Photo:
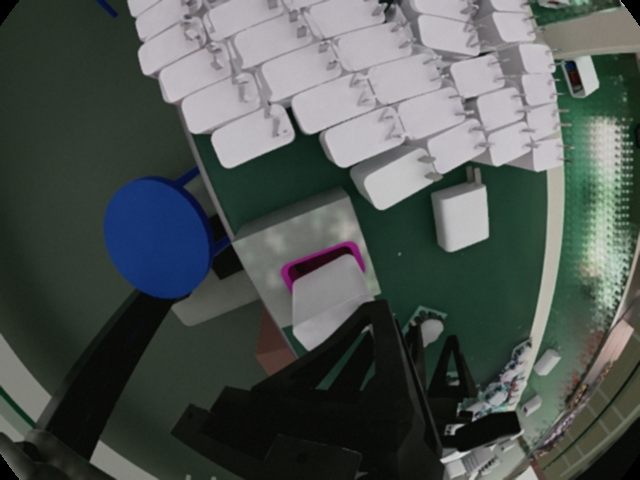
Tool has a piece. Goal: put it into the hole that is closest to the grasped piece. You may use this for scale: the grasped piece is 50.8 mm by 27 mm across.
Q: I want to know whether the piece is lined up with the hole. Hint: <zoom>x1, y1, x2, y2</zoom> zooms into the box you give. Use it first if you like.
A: <zoom>260, 220, 410, 370</zoom>
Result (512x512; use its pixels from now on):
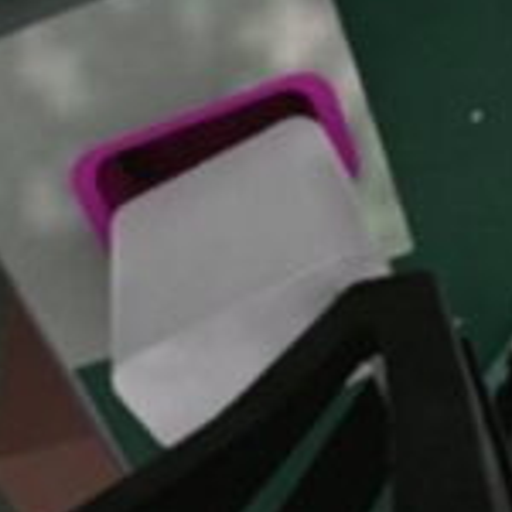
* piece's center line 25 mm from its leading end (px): [247, 275]
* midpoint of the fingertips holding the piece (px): [413, 313]
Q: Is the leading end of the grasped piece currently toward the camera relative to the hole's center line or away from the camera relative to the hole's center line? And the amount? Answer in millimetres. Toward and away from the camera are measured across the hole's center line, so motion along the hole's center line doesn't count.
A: 5 mm away
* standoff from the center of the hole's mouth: 7 mm
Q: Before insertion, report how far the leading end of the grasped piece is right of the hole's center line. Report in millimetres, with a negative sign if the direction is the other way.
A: 2
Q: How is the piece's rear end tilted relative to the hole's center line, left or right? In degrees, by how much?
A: 0°
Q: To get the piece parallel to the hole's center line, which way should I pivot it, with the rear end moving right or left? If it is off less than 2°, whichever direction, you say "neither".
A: neither
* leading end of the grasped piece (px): [233, 208]
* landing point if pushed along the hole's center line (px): [230, 192]
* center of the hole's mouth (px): [216, 175]
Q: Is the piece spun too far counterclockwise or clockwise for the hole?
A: Counterclockwise
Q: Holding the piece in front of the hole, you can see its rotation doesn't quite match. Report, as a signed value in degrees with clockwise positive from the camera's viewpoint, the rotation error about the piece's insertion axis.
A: -8 degrees
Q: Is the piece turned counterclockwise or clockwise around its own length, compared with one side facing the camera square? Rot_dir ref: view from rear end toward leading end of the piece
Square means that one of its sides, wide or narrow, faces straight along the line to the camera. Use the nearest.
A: counterclockwise
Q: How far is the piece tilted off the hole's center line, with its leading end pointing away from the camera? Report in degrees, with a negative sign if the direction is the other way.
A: -1
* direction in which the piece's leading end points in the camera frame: [-0.08, -0.38, 0.92]
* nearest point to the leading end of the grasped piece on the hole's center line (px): [219, 191]
